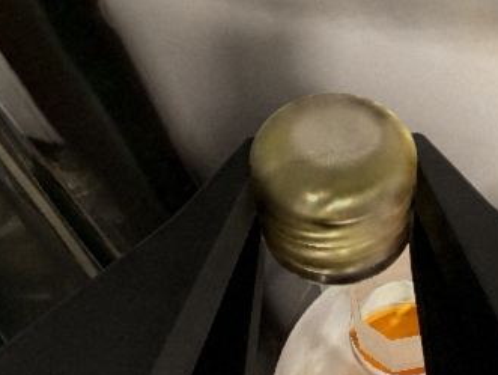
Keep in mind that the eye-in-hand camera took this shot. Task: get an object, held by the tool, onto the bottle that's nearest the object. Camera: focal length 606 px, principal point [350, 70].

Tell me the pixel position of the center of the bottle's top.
[400, 291]
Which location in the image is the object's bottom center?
[337, 211]
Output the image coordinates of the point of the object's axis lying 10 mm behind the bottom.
[336, 181]
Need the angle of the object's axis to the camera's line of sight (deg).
30.6
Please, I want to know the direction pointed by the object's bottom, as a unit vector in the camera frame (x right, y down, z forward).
[-0.01, 0.69, 0.72]
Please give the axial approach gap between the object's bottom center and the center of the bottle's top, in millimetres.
29.9
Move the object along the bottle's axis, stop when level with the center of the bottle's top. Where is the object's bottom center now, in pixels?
[352, 283]
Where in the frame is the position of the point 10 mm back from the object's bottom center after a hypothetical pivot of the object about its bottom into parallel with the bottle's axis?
[330, 181]
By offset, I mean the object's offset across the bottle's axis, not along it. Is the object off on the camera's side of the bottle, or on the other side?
the other side
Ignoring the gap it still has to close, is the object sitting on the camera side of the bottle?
No
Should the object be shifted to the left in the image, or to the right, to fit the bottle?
It should be shifted to the right.
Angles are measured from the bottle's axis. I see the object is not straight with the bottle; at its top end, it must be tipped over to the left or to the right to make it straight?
It must be tipped to the left.
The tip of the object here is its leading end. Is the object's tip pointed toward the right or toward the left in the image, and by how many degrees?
Toward the left, 6.0°
